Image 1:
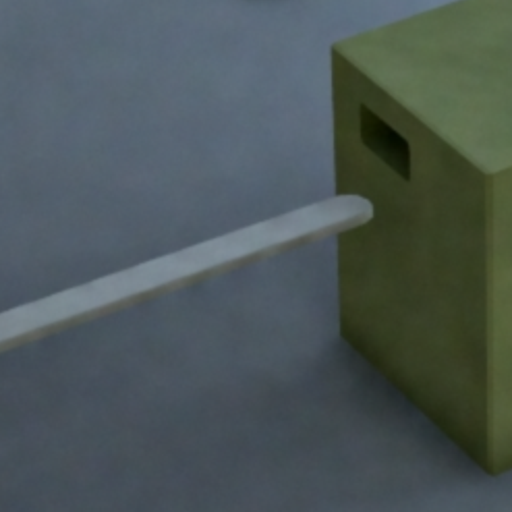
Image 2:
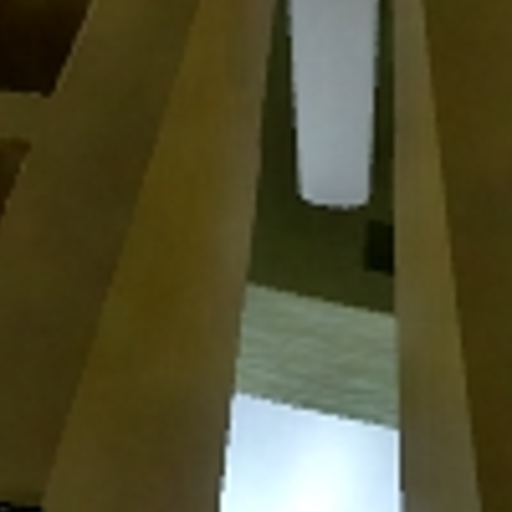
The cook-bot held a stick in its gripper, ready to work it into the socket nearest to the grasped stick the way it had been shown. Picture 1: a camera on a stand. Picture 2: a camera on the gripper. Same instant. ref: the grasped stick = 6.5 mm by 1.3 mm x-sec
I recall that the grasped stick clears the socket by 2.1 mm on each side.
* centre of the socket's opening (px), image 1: (384, 142)
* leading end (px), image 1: (367, 203)
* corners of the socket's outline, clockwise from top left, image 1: (359, 100), (409, 142), (410, 184), (360, 141)
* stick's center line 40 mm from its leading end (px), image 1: (47, 316)
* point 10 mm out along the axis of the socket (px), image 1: (309, 168)
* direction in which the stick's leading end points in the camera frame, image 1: [0.87, -0.28, 0.41]
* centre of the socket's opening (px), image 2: (408, 253)
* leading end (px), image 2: (334, 201)
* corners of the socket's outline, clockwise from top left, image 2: (361, 218), (467, 239), (456, 287), (348, 265)
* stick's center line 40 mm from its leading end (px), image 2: (333, 30)
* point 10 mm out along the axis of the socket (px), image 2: (411, 221)
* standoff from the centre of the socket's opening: 7 mm
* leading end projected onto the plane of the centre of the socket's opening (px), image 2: (335, 224)
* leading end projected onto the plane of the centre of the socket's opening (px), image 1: (421, 184)

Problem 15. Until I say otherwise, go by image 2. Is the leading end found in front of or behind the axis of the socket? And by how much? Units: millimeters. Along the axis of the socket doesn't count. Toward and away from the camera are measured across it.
behind, 3 mm

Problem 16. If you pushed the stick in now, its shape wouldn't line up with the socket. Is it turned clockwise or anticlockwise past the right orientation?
It's turned anticlockwise past it.

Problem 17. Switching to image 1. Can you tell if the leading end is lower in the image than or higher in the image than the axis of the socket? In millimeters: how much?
lower, 6 mm

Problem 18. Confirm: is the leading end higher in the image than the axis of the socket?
no
